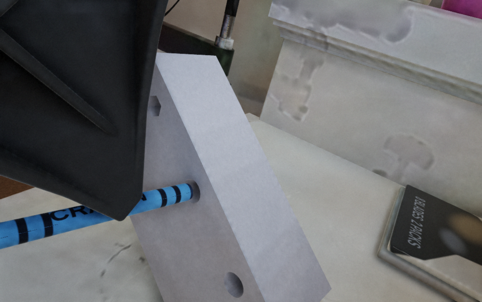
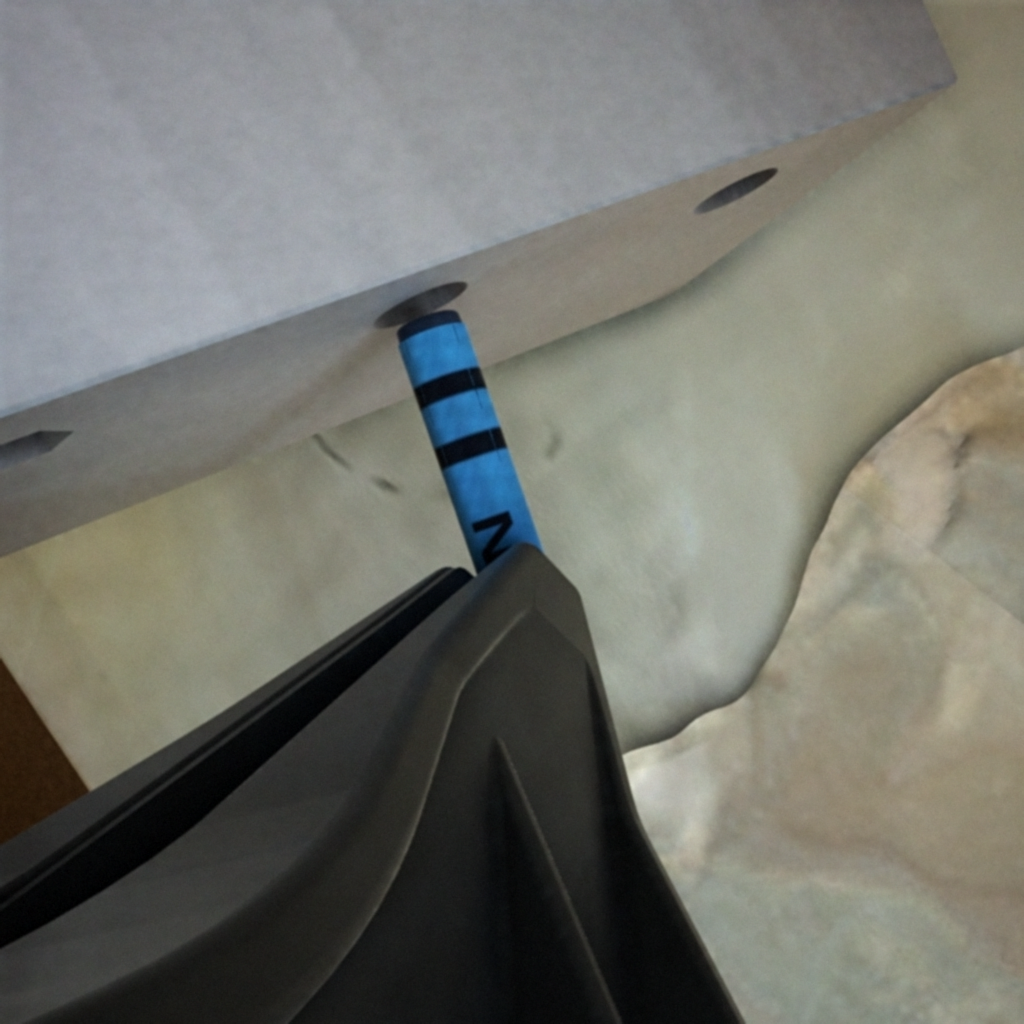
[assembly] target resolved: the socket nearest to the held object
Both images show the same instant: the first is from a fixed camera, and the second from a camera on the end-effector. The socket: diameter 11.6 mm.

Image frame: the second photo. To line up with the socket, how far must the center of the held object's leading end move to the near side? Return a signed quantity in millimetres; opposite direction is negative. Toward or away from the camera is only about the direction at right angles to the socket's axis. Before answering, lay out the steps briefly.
The second photo: leading end at (426, 320), socket at (420, 305)
The first photo: leading end at (188, 191), socket at (191, 191)
Let g be the gap along the axis, d the offset away from the second photo's camera, and s the offset to the right in the second photo
s ≈ -0.1 mm
In the second photo it looks 1.7 mm out along the axis: 0.98 g + 0.21 d = 1.7
In the first photo it looks -0.4 mm across the axis (down is positive): 0.49 d + 0.87 s = -0.4
Solving: g = 1.9 mm, d = -0.6 mm
Answer: -0.6
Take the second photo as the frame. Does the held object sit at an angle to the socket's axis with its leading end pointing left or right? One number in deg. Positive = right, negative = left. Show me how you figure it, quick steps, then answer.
Leading end at (426, 320)
20 mm back along its center line: (485, 490)
If it were straight, that would be at (500, 484)
The difference has a component of 16.3 px left
At about 8.98 px/mm, that's 16.3 / 8.98 = 1.8 mm
Its rear end leans asin(1.8 / 20) = 5° that way, so its leading end points right
Answer: +5
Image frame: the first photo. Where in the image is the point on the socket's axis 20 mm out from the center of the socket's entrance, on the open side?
(154, 203)
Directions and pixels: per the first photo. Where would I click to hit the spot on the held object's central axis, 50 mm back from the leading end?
(71, 218)
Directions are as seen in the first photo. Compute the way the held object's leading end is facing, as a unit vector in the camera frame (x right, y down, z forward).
[0.70, -0.11, 0.70]
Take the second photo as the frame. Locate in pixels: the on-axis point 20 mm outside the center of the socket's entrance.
(494, 468)
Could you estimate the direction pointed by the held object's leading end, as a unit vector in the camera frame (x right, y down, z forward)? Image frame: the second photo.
[-0.33, -0.94, 0.01]
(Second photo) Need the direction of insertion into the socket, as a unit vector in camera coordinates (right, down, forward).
[-0.41, -0.91, 0.00]
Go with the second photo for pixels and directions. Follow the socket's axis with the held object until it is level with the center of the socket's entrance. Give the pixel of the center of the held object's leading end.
(419, 305)
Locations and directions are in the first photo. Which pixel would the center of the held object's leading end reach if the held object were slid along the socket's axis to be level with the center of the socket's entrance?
(191, 190)
